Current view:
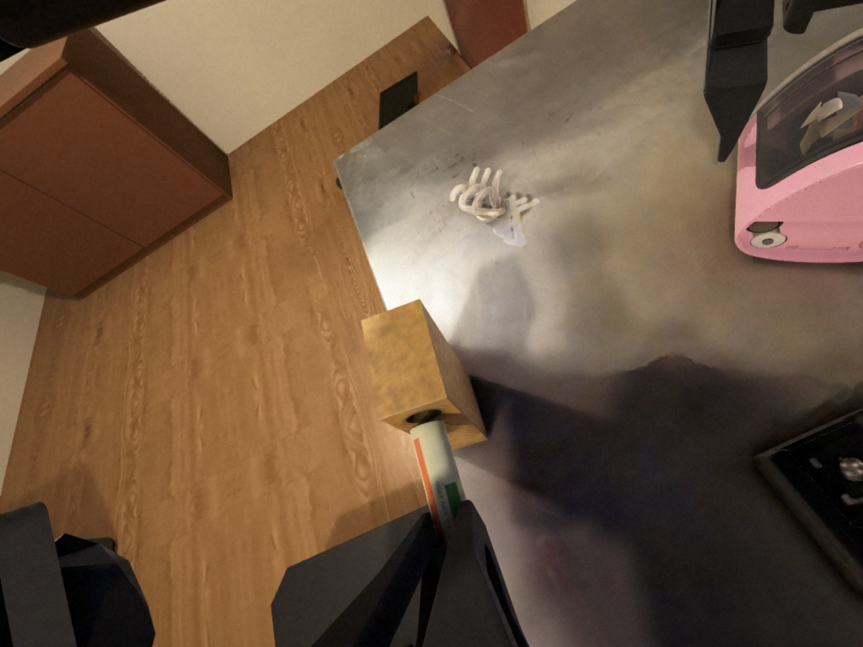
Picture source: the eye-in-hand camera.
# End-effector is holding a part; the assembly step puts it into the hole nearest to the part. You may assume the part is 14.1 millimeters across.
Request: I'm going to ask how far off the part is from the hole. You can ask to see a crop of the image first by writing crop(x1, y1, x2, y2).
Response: crop(310, 340, 490, 520)
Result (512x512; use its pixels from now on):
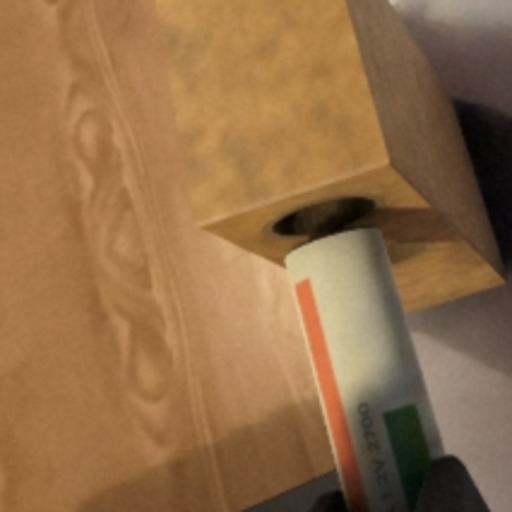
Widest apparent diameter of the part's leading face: 99 px
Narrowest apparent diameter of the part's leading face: 20 px
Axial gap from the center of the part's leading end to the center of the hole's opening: 2 mm
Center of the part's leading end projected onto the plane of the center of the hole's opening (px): (327, 223)
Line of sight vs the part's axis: 79 degrees
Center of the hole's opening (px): (324, 217)
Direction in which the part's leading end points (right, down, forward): [-0.27, -0.86, 0.43]
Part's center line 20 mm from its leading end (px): (371, 385)
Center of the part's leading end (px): (331, 240)

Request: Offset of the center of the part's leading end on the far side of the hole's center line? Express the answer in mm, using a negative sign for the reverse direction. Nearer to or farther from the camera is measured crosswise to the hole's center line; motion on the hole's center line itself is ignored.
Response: 4

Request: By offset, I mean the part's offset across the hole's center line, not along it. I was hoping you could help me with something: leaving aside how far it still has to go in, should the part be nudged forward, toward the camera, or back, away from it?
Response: forward
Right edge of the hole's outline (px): (376, 203)

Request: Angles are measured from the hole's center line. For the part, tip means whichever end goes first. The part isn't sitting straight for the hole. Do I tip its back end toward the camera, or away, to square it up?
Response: Toward

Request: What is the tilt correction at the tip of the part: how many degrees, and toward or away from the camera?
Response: 3° away from the camera
